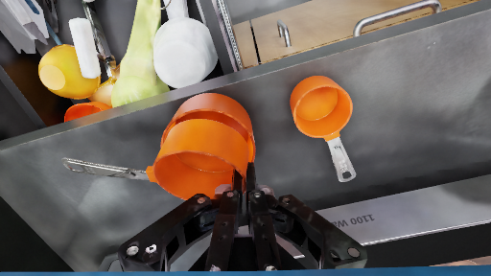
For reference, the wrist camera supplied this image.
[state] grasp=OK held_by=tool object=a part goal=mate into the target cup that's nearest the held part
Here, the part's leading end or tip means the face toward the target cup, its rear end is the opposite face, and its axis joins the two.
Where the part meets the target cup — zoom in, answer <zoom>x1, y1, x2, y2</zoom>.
<zoom>130, 20, 310, 200</zoom>
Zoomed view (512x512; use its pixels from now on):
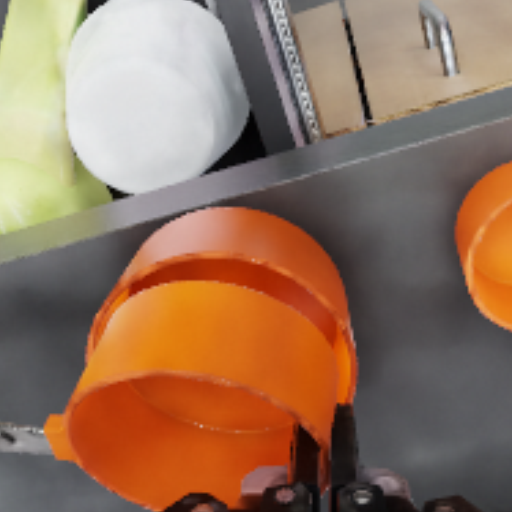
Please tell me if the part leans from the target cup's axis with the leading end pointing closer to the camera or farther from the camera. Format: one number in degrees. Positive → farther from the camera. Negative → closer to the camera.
-19
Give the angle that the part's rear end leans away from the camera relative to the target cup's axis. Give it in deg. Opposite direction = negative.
19
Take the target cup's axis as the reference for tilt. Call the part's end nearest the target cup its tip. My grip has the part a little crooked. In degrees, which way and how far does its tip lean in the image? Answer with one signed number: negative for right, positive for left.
-2°
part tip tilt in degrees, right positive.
2
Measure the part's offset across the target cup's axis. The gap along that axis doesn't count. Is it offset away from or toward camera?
Toward
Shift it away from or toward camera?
Away
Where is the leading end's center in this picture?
(222, 362)
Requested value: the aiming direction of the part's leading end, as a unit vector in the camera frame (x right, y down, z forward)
[0.10, -0.74, 0.67]
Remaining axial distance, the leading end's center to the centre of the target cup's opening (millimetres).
15.6 mm
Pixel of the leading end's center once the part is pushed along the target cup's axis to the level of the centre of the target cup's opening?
(228, 336)
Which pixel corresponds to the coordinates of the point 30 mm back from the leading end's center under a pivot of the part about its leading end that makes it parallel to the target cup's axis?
(210, 422)
